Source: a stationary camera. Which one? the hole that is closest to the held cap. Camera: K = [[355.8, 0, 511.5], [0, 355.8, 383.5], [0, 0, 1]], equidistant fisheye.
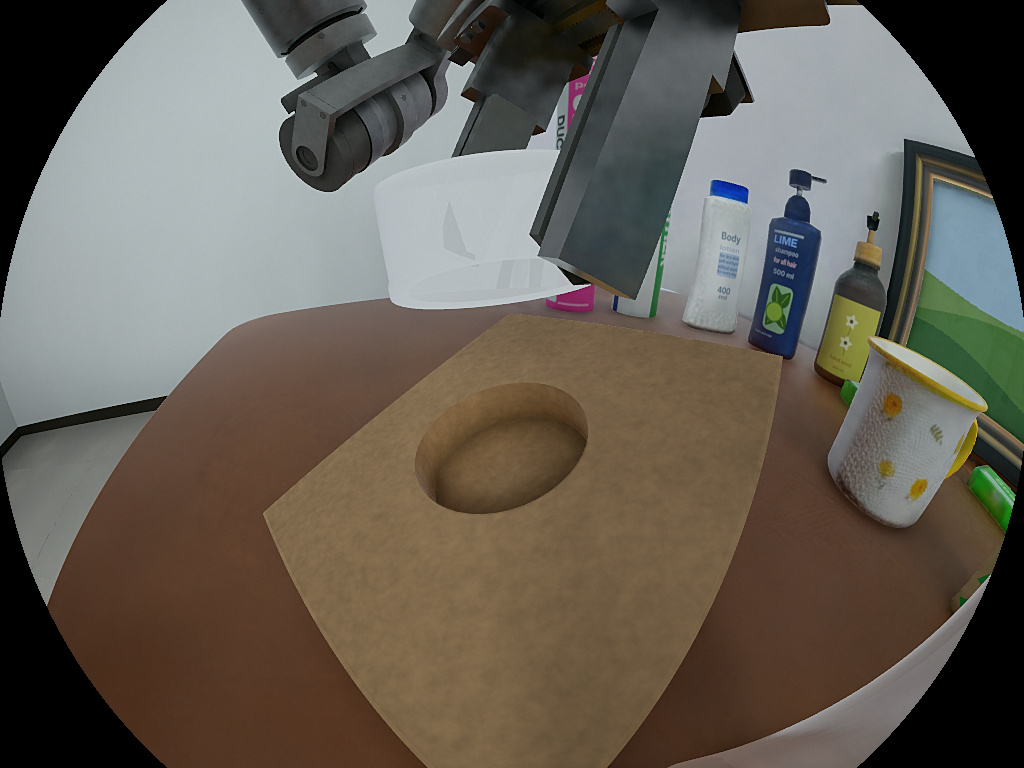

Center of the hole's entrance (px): [497, 437]
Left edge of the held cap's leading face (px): [391, 294]
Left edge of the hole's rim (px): [414, 464]
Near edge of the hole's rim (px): [516, 508]
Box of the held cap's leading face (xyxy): [390, 256, 607, 309]
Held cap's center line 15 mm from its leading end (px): [487, 195]
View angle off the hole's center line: 49°
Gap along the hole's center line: 34.1 mm
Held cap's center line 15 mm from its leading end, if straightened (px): [474, 198]
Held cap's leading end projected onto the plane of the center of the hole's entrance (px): [538, 412]
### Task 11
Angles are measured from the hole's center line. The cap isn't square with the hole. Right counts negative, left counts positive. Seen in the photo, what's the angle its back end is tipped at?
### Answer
-10°
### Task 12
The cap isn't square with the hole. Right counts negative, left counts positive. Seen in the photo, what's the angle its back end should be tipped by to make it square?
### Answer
10°
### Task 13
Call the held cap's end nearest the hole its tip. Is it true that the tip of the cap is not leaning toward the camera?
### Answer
No
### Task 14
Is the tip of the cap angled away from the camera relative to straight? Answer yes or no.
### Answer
no
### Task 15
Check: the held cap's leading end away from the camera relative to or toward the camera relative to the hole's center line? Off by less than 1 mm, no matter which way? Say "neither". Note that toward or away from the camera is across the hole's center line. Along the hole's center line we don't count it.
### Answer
Away
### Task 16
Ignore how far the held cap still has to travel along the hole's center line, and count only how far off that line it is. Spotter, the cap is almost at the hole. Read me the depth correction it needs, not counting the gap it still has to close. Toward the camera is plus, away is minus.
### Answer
+3.6 mm
